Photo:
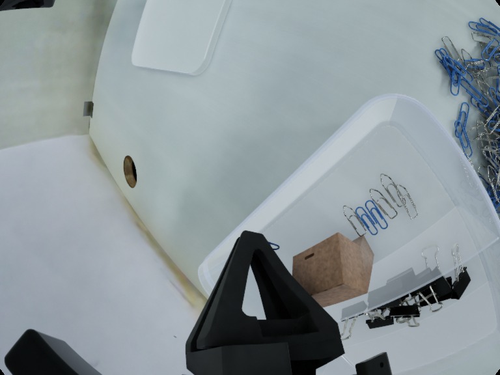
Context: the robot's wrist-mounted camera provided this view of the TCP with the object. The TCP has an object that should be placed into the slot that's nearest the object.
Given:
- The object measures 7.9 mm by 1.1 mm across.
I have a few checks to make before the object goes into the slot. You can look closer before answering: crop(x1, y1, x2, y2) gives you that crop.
crop(230, 200, 330, 300)
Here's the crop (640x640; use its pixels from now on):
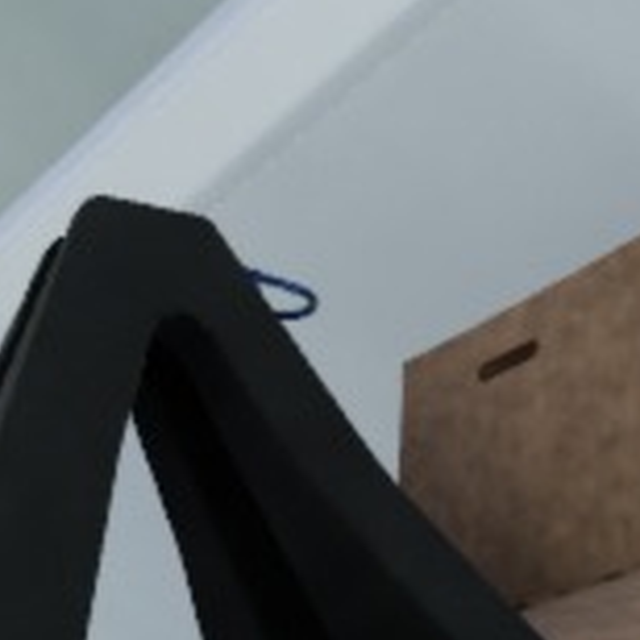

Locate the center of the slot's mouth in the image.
[508, 360]

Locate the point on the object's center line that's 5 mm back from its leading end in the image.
[273, 298]

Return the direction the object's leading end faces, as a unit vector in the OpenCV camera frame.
[0.90, 0.37, 0.21]

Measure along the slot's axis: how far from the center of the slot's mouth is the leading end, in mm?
20.2 mm

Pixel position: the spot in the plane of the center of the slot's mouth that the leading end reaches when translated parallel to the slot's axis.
[445, 375]

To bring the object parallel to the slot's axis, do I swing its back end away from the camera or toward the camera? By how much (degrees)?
Toward, 6 degrees

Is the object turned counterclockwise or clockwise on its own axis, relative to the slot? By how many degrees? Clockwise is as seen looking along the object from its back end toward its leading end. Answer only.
Clockwise, 3 degrees

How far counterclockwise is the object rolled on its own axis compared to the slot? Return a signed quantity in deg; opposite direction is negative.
-3

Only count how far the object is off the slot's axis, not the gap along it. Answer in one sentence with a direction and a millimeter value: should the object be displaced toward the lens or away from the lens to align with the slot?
It should be displaced 8.9 mm toward the lens.
